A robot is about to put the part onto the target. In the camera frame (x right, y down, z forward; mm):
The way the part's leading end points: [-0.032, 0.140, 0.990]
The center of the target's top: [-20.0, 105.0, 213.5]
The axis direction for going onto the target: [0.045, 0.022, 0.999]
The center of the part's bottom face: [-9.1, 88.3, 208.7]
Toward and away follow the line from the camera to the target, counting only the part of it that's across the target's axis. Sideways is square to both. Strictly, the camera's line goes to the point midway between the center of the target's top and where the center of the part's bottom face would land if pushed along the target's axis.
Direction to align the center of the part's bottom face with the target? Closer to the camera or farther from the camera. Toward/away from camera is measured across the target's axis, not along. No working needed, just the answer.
Farther

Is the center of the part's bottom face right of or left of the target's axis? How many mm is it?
Right, 6.6 mm

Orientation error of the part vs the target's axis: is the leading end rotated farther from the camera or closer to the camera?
Farther

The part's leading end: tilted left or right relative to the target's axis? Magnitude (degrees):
Left, 3°
